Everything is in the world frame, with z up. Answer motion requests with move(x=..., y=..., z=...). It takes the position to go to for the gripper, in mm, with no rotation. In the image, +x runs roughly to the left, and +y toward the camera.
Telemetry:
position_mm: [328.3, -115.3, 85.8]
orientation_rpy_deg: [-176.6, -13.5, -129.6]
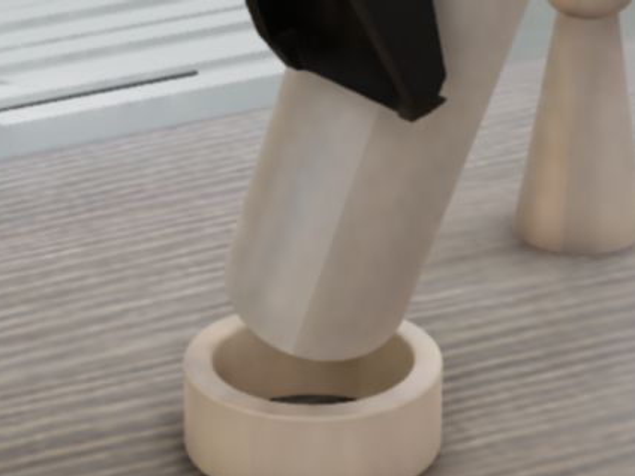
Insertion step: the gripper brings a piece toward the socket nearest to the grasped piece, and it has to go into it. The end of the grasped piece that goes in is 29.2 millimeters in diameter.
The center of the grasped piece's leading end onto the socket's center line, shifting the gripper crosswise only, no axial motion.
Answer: move(x=328.8, y=-115.5, z=85.8)
